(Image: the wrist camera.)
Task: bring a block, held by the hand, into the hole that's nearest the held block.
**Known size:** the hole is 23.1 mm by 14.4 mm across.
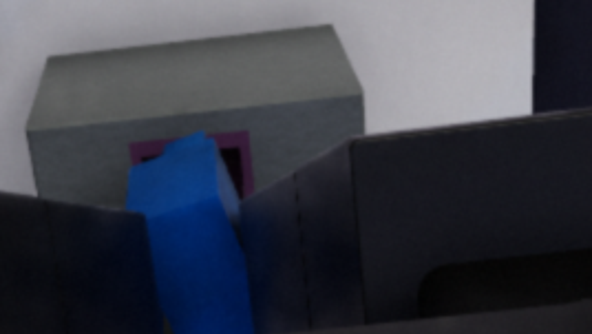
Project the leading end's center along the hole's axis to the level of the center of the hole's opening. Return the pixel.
(198, 181)

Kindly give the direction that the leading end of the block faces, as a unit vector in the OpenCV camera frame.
[0.03, -0.41, 0.91]

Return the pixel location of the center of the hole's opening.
(199, 223)

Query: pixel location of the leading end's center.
(198, 189)

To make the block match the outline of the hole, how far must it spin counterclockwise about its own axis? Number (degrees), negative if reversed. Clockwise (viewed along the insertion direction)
-15

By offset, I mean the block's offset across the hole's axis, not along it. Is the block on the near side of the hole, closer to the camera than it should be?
Yes

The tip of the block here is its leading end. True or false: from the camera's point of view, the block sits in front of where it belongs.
True

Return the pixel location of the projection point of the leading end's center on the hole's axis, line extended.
(199, 232)

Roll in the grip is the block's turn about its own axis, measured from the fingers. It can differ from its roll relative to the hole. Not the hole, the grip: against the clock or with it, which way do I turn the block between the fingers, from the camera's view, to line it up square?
with

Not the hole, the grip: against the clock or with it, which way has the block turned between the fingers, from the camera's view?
against
